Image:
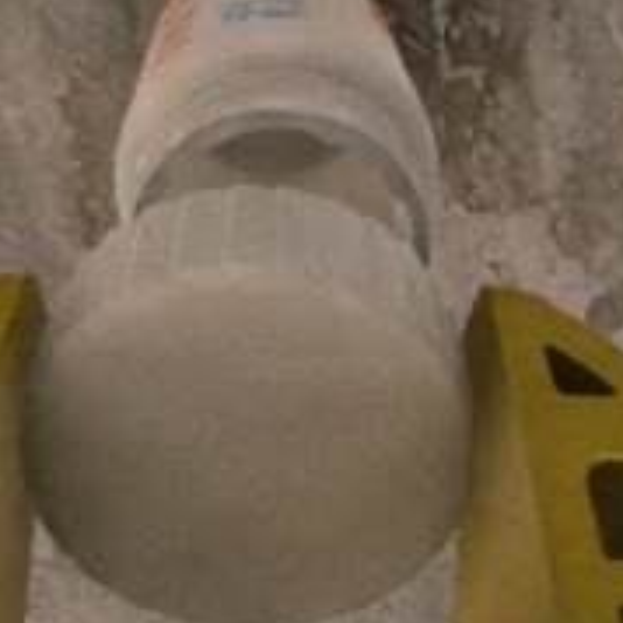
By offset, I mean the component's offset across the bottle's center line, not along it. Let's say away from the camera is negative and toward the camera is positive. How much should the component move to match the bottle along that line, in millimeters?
+1.9 mm

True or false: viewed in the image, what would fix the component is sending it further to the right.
True

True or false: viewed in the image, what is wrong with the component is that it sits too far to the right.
False

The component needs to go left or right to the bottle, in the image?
Right
